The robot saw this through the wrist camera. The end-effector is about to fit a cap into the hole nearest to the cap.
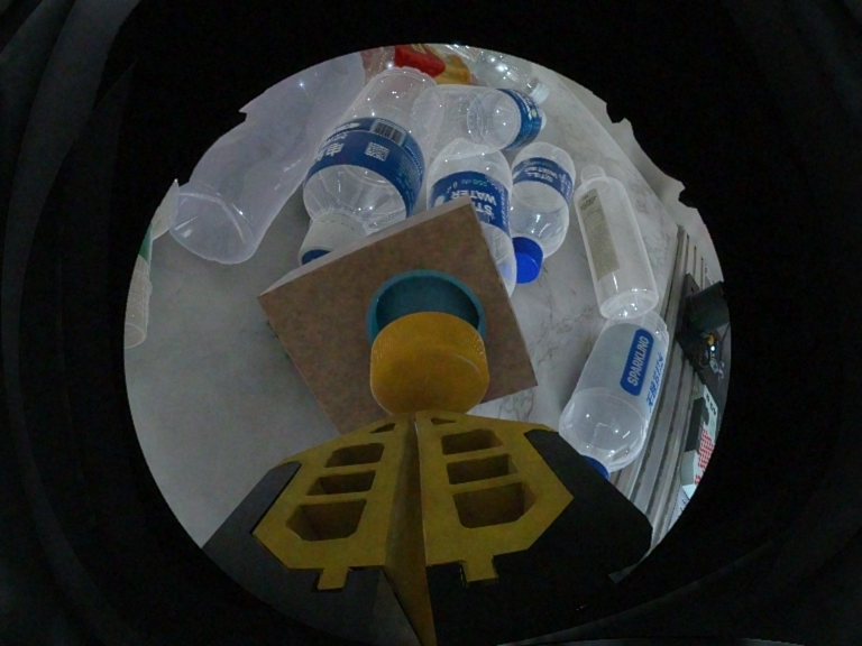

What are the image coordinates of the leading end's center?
(428, 356)
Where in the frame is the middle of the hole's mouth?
(425, 328)
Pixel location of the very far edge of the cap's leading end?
(418, 393)
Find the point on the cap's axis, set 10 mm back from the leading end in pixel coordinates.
(429, 384)
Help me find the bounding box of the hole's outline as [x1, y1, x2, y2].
[371, 275, 480, 374]
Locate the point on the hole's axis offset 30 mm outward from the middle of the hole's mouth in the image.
(412, 383)
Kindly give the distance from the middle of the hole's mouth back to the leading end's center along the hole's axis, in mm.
13.6 mm
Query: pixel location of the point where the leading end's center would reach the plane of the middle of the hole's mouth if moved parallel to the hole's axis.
(432, 334)
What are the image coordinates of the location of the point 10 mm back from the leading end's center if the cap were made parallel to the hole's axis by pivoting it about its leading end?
(424, 376)
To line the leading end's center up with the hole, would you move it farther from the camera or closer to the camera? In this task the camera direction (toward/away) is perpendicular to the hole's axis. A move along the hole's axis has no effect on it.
Closer
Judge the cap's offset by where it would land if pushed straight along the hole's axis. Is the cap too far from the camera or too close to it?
Too far from the camera, by 1.5 mm.
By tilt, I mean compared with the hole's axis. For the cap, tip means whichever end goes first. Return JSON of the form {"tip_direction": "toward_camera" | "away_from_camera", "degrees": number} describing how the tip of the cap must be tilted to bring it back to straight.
{"tip_direction": "away_from_camera", "degrees": 13.1}
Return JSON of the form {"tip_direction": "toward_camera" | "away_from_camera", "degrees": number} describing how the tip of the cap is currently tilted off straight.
{"tip_direction": "toward_camera", "degrees": 13.1}
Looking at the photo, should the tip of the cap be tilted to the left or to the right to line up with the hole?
To the right.
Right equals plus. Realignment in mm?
-2.4 mm
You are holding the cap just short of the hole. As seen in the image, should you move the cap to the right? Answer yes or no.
No
